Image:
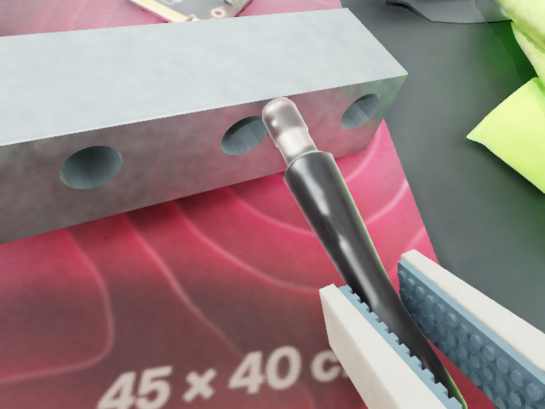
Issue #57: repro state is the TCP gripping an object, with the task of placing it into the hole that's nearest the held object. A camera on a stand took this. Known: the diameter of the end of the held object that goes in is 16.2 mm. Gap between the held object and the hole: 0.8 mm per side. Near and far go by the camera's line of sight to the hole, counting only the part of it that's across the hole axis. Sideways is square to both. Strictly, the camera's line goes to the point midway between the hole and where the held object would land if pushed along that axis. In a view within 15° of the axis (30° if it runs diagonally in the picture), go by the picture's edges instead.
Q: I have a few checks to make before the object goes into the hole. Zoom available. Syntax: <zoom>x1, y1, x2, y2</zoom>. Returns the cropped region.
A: <zoom>130, 0, 430, 300</zoom>
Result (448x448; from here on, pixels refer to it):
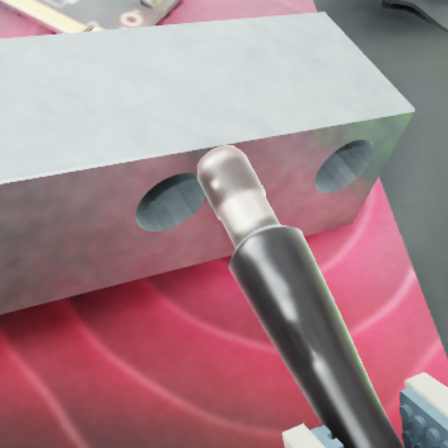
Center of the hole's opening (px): [171, 203]
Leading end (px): [217, 159]
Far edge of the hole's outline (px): [185, 220]
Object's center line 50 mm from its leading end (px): [324, 366]
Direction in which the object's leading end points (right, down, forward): [-0.40, -0.85, 0.35]
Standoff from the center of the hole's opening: 2.7 mm
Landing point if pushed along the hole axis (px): [211, 150]
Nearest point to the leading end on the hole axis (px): [177, 211]
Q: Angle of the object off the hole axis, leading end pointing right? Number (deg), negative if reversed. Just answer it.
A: 7
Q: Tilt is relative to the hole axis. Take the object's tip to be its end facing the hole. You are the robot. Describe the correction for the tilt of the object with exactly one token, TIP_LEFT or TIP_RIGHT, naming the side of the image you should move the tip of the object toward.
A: TIP_LEFT
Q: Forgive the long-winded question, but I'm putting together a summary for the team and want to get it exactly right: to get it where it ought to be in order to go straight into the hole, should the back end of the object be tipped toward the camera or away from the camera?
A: Toward
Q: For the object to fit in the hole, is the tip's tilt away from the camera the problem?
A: No
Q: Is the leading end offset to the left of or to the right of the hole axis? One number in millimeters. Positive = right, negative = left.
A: 13.5
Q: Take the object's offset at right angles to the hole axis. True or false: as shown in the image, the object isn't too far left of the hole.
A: True
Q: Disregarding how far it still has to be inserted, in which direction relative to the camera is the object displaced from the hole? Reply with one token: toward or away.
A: toward
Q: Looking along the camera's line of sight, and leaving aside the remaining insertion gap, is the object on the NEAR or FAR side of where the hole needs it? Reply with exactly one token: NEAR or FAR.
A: NEAR
